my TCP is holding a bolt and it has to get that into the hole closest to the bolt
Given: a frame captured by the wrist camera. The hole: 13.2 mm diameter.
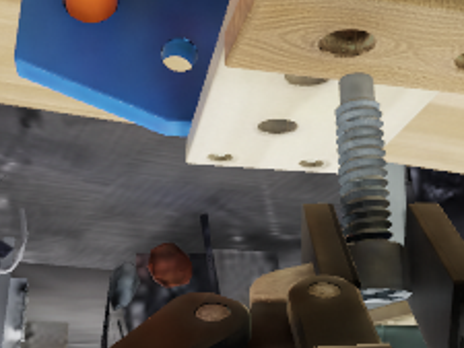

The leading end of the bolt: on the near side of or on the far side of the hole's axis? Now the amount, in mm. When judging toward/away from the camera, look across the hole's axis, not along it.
1.3 mm to the far side
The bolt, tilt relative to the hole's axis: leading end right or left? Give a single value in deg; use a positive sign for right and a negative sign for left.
-1
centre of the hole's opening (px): (347, 43)
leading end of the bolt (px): (355, 79)
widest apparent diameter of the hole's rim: 55 px
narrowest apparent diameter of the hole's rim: 26 px
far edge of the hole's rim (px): (347, 56)
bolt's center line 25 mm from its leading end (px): (363, 177)
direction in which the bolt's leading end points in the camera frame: [-0.01, -0.94, 0.35]
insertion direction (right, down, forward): [0.01, -0.94, 0.35]
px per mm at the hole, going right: 4.2
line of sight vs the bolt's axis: 64°
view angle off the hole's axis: 62°
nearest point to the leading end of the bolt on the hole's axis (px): (348, 77)
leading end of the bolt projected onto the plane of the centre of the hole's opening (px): (354, 45)
